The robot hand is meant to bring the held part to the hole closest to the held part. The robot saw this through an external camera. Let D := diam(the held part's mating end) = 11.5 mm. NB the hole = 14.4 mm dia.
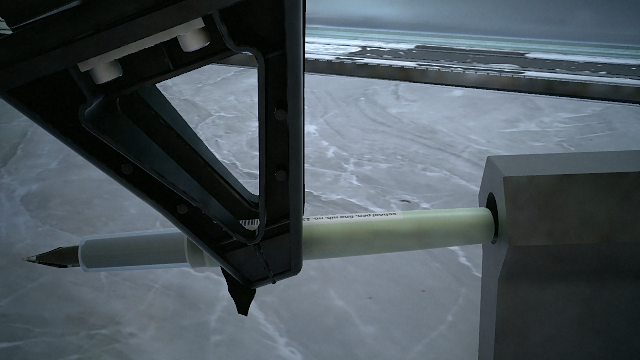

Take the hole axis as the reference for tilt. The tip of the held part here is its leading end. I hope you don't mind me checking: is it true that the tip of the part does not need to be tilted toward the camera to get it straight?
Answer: No

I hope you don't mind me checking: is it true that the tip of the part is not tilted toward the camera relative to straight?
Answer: Yes

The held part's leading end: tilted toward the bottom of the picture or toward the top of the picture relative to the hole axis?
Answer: Up

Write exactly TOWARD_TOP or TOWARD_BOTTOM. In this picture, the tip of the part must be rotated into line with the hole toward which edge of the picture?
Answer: TOWARD_BOTTOM
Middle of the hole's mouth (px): (491,218)
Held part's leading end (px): (491,224)
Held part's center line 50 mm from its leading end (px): (306,238)
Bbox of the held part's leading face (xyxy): [486, 207, 496, 242]
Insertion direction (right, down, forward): [1.00, -0.04, -0.03]

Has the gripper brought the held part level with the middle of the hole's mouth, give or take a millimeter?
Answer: Yes
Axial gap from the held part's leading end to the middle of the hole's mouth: 0.5 mm
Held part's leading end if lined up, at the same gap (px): (489,218)
